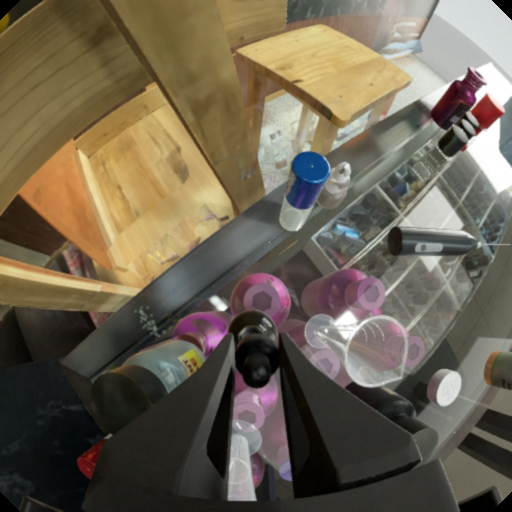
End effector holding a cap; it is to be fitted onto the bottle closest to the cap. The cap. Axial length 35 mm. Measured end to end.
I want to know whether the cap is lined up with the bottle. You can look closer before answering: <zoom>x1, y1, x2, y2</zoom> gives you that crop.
<zoom>200, 310, 300, 410</zoom>
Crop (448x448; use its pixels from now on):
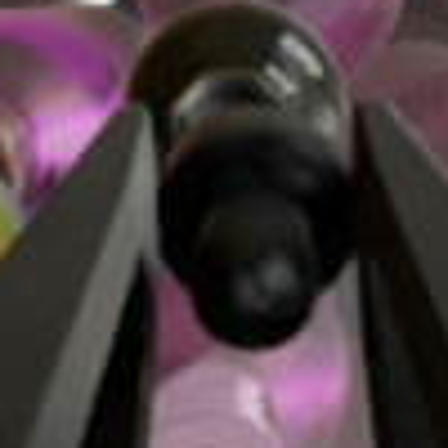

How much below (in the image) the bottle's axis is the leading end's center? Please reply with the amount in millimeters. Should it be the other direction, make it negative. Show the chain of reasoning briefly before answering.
Leading end at (255, 193), bottle at (229, 136)
Gap along the axis ≈ 19.0 mm
Pushed straight on, it lands at (256, 166)
Its miss has a component of 30.1 px toward the bottom of the picture
Scale that way ≈ 7.3 px/mm
Offset = 30.1 / 7.3 = 4.1 mm
Answer: 4.1

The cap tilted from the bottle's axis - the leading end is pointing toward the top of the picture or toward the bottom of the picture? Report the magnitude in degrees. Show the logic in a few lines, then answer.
Leading end at (255, 193)
30 mm back along its center line: (253, 292)
If it were straight, that would be at (254, 258)
The difference has a component of 34.1 px toward the bottom of the picture
At about 10.52 px/mm, that's 34.1 / 10.52 = 3.2 mm
Its back end leans asin(3.2 / 30) = 6° that way, so its leading end points toward the top of the picture
Answer: up, 6°

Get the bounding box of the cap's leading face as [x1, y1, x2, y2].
[160, 103, 350, 279]

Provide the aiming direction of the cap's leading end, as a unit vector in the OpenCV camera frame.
[0.01, 0.10, 1.00]
